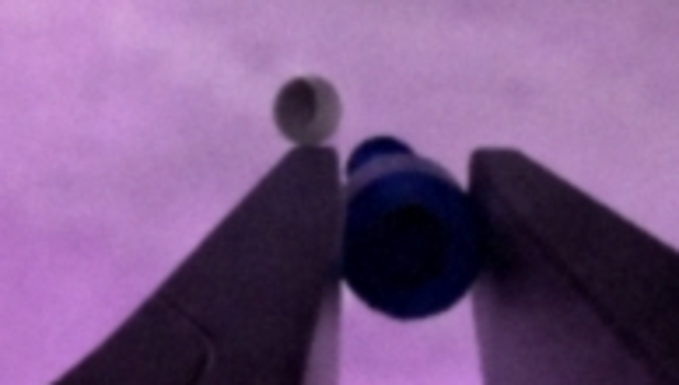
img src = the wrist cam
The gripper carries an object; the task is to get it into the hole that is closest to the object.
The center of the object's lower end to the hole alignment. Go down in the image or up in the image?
up
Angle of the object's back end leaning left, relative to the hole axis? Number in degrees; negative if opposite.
+12
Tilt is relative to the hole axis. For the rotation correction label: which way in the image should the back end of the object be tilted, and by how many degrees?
Right, 12°
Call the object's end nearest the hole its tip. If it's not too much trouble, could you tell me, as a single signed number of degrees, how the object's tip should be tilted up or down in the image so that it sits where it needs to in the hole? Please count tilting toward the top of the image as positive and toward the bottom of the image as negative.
-6°
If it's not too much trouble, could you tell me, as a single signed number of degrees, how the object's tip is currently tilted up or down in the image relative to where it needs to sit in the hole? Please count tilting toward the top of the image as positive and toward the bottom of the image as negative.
+6°
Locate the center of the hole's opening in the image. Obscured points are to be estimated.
(308, 110)
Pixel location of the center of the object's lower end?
(382, 173)
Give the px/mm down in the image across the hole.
7.8
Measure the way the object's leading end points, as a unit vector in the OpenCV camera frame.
[0.00, -0.01, 1.00]
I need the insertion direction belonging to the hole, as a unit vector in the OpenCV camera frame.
[-0.21, 0.08, 0.97]
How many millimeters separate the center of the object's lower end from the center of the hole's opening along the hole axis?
Hard to tell when looking along the axis: about 22 to 39 mm. A look from the side would settle it.
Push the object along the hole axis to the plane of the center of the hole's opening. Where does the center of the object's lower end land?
(321, 149)
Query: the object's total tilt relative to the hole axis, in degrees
14°
